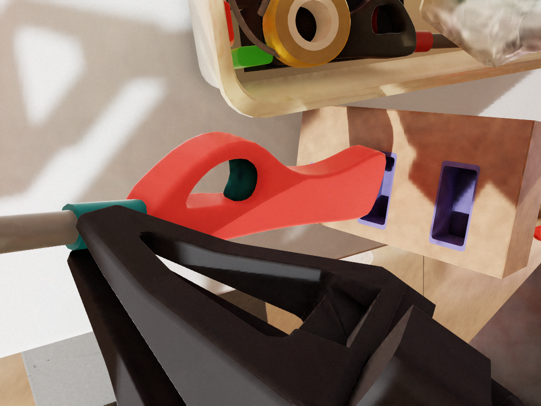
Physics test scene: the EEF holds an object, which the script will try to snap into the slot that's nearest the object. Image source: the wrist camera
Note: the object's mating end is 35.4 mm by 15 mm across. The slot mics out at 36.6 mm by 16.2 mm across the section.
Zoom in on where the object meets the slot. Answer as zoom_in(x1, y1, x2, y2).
zoom_in(120, 50, 390, 320)
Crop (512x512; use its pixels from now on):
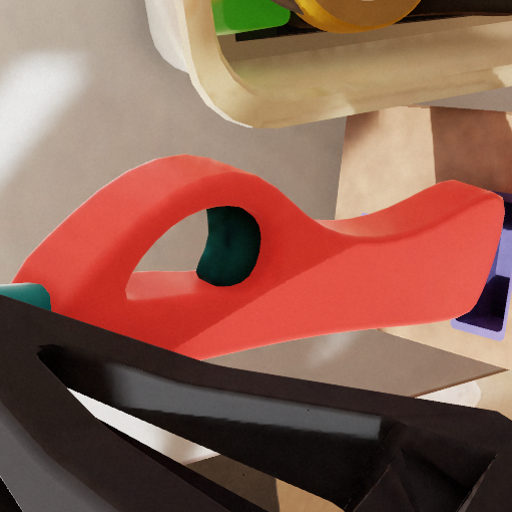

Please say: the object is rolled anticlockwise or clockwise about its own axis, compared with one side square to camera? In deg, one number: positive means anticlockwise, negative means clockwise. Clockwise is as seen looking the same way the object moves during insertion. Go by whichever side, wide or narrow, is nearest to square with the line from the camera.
-22

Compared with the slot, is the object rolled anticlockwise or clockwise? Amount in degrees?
Clockwise, 8 deg

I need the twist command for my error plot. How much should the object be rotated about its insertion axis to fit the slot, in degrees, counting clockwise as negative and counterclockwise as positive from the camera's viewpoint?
8°

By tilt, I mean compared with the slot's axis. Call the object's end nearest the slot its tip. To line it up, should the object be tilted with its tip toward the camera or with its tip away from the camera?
Tilt it 5° with its tip toward the camera.

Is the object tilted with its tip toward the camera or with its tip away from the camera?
It's tilted 5° with its tip away from the camera.

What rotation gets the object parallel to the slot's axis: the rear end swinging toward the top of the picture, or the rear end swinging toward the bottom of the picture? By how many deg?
Up, 1 deg

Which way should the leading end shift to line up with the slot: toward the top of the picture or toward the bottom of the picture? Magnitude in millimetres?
Down, 4.9 mm

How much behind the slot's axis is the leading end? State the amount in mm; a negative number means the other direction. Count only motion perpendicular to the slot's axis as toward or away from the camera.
0.2

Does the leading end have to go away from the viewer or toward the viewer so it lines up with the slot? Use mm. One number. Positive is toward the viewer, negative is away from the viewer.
0.2

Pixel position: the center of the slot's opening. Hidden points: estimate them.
[486, 264]

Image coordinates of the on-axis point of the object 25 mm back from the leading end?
[428, 250]

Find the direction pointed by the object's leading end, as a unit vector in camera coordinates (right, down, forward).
[0.63, -0.07, 0.77]

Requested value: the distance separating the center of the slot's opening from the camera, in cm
25.8 cm

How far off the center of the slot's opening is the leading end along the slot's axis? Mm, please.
6.0 mm

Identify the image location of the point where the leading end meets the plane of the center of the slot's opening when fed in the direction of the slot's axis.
[484, 247]
